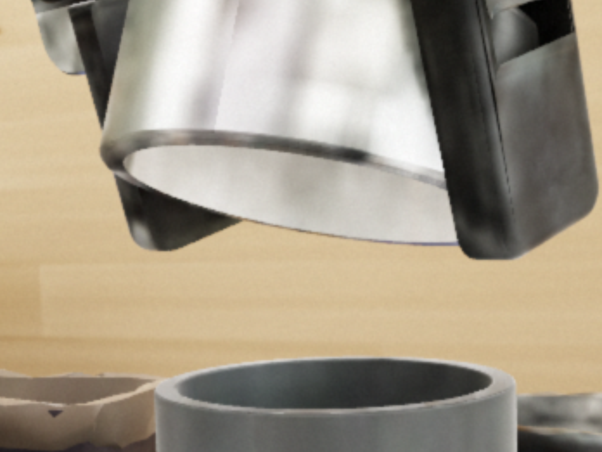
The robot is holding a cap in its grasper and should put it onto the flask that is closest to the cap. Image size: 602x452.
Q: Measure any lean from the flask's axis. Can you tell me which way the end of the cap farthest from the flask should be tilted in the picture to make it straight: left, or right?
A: Left
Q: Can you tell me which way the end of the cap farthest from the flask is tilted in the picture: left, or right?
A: Right
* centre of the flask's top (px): (332, 380)
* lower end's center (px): (308, 199)
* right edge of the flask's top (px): (515, 375)
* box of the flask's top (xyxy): [154, 355, 515, 413]
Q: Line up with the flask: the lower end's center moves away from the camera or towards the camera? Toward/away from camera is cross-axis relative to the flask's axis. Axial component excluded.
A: away
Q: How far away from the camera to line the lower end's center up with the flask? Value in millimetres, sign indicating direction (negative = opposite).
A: +2.6
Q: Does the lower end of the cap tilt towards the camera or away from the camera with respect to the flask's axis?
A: towards
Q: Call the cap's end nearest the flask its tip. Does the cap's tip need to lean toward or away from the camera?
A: It needs to lean away from the camera.
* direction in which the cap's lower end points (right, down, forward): [-0.18, 0.98, -0.11]
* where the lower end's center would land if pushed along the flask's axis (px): (314, 383)
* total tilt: 16°
